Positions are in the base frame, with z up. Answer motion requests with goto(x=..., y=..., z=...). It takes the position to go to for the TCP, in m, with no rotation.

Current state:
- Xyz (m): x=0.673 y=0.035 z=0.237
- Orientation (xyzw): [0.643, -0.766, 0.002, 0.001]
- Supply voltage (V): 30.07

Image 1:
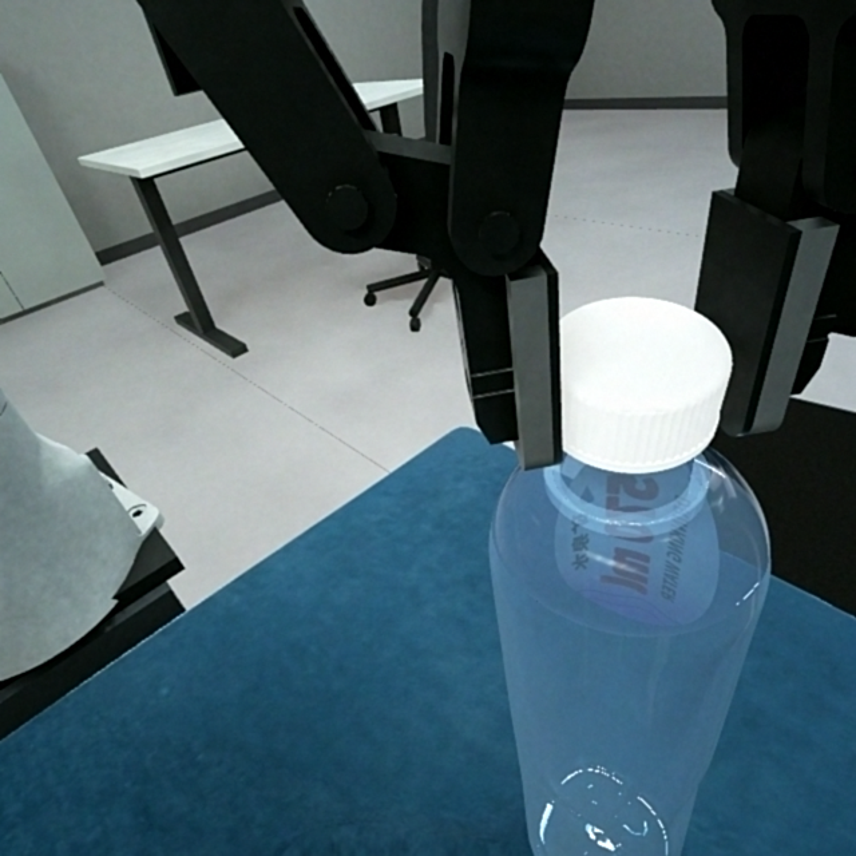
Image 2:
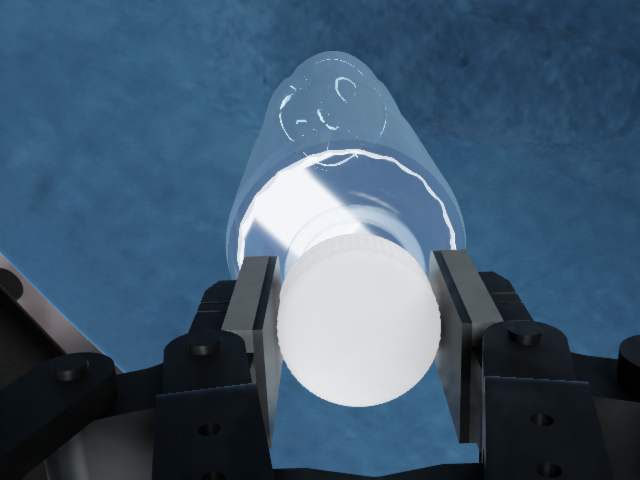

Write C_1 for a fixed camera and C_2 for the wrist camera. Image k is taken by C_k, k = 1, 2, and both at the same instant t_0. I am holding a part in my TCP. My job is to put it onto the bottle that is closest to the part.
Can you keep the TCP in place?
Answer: goto(x=0.673, y=0.035, z=0.237)
